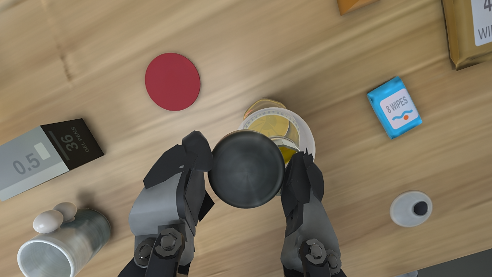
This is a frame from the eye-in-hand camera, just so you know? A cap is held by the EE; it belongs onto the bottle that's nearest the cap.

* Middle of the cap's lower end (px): [245, 164]
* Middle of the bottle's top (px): [280, 170]
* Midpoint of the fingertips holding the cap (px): [248, 151]
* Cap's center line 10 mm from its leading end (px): [246, 167]
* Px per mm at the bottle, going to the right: 1.6
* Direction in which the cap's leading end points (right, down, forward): [-0.05, -0.09, 1.00]
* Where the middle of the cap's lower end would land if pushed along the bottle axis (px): [246, 158]
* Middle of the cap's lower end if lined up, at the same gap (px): [282, 177]

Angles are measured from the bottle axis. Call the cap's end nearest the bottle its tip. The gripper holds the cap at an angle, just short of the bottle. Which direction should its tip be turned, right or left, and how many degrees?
Right, 6 degrees

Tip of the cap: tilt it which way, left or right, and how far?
6° to the right

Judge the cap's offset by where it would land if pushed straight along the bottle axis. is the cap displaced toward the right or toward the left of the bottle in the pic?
toward the left

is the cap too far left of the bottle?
yes

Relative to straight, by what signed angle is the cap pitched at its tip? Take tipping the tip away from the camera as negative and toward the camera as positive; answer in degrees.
-8°

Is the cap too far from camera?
No

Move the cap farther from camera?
Yes
